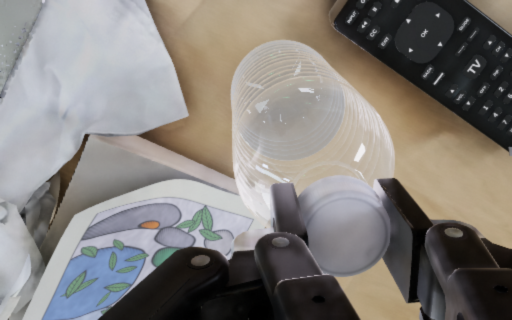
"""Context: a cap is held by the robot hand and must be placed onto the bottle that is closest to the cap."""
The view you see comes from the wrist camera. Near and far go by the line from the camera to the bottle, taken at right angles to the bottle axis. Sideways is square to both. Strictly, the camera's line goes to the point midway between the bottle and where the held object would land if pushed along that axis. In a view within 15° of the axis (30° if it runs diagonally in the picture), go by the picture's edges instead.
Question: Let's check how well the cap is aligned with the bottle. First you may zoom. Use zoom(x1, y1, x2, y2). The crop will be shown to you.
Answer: zoom(250, 160, 400, 310)
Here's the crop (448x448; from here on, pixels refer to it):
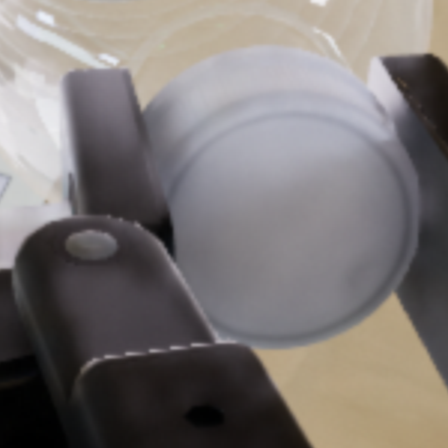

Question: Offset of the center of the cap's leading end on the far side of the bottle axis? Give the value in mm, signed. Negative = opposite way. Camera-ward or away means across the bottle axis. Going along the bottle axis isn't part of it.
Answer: 0

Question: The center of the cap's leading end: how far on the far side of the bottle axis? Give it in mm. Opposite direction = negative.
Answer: 0
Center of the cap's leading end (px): (259, 177)
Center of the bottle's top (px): (236, 125)
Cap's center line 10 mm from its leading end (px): (278, 220)
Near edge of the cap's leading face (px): (207, 56)
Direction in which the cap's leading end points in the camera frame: [-0.05, -0.31, 0.95]
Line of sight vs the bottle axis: 25 deg
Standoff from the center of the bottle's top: 13 mm
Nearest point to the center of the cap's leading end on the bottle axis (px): (258, 178)
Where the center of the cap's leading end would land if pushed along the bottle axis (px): (236, 124)
